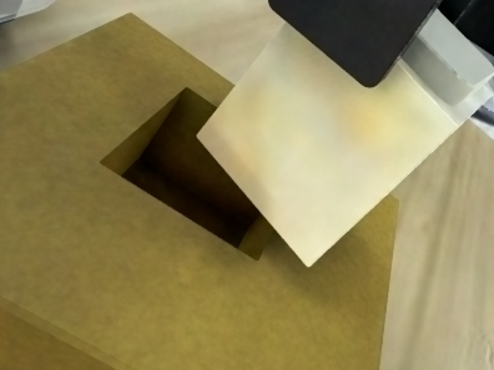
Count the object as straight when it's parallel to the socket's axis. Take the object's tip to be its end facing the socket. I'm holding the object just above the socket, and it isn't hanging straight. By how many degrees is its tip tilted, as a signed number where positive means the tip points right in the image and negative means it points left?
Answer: -2.0°
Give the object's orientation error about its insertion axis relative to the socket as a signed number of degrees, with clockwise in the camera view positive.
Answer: 21.6°
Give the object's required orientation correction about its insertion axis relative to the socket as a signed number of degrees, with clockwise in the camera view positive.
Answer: -21.6°
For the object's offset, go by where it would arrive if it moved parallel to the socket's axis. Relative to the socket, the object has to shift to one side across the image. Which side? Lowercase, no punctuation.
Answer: left
